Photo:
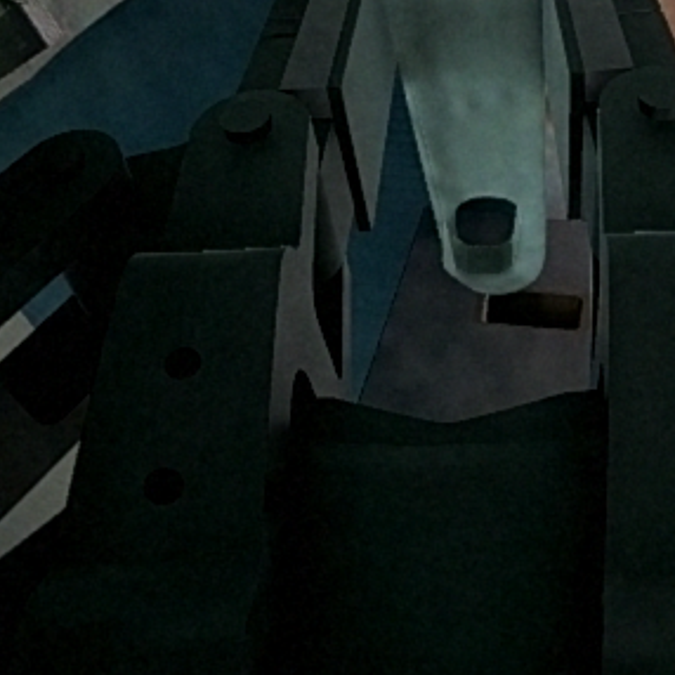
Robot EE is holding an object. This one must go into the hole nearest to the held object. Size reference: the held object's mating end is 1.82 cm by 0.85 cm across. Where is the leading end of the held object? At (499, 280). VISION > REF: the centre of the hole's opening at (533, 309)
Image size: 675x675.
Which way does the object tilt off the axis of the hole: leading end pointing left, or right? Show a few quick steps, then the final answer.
Leading end at (499, 280)
50 mm back along its center line: (478, 76)
If it were straight, that would be at (511, 50)
The difference has a component of 29.3 px left
At about 6.48 px/mm, that's 29.3 / 6.48 = 4.5 mm
Its tail end leans asin(4.5 / 50) = 5° that way, so its leading end points right
So: right

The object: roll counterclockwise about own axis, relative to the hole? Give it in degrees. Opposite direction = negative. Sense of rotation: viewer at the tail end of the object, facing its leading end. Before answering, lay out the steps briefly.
Across its leading end, its midline runs from (476, 281) to (522, 279)
Matched to the hole, that would run from (476, 279) to (522, 281)
So it's rolled about 7° counterclockwise
So: 7

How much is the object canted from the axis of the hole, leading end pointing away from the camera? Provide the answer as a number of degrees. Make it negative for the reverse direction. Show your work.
If it were straight, the object would be seen about 46° from end-on
It's seen about 38° from end-on
Its tail end leans 46 - 38 = 8° towards the camera, so its leading end points away from the camera
So: 8

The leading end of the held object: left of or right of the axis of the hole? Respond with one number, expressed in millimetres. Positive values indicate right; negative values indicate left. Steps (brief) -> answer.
Leading end at (499, 280), hole at (533, 309)
Gap along the axis ≈ 8.2 mm
Pushed straight in, it lands at (497, 309)
Its miss has a component of 36.0 px left
Scale that way ≈ 5.07 px/mm
Offset = 36.0 / 5.07 = 7.1 mm
So: -7.1

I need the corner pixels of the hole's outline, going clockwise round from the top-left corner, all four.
(487, 287), (583, 296), (581, 331), (480, 321)

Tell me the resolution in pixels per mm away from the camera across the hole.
3.5

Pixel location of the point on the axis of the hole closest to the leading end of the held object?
(536, 280)
